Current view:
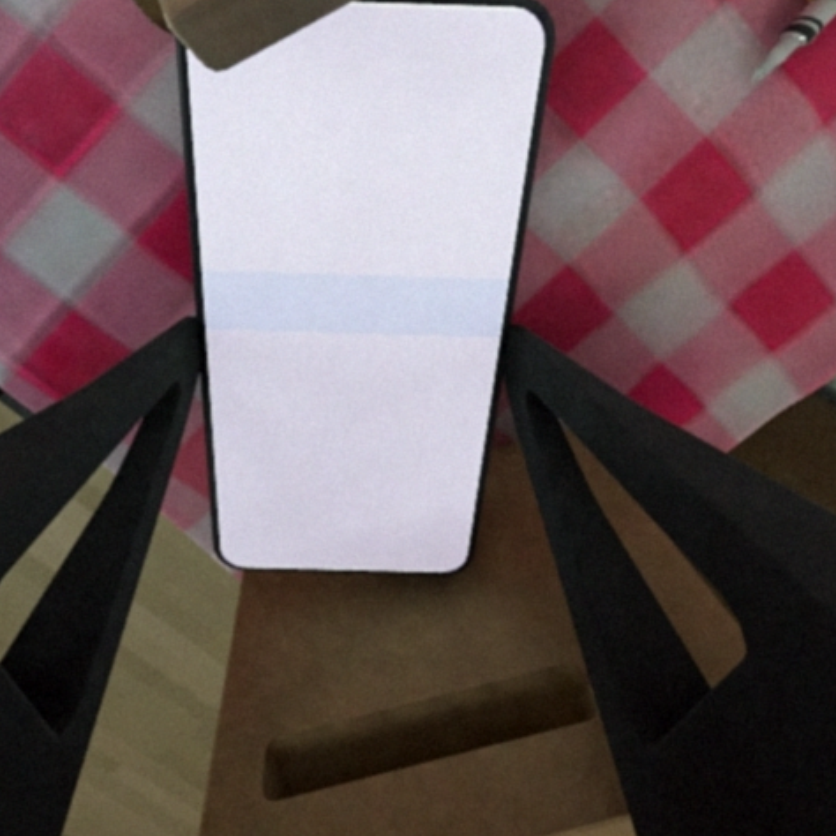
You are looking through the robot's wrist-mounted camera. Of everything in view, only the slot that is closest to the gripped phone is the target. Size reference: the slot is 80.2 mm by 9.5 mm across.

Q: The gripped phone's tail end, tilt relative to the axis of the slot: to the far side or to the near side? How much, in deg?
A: Near side, 8 deg
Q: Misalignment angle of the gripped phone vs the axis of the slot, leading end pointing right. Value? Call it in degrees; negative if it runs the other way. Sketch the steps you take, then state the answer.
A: Leading end at (343, 561)
50 mm back along its center line: (348, 432)
If it were straight, that would be at (302, 427)
The difference has a component of 42.9 px right
At about 3.64 px/mm, that's 42.9 / 3.64 = 11.8 mm
Its tail end leans asin(11.8 / 50) = 14° that way, so its leading end points left
Answer: -14
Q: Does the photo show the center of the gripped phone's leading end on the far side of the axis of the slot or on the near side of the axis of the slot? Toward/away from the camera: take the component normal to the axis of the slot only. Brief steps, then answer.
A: Leading end at (343, 561), slot at (426, 729)
Gap along the axis ≈ 10.5 mm
Pushed straight in, it lands at (350, 586)
Its miss has a component of 163.4 px to the far side
Scale that way ≈ 4.64 px/mm
Offset = 163.4 / 4.64 = 35.2 mm
Answer: Far side
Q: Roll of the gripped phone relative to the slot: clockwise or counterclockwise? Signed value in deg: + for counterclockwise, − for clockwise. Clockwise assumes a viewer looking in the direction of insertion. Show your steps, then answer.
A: Across its leading end, its midline runs from (231, 558) to (454, 563)
Matched to the slot, that would run from (230, 566) to (452, 555)
So it's rolled about 4° clockwise
Answer: -4
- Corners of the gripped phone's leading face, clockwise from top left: (235, 544), (451, 549), (457, 578), (228, 573)
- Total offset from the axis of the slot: 36.2 mm
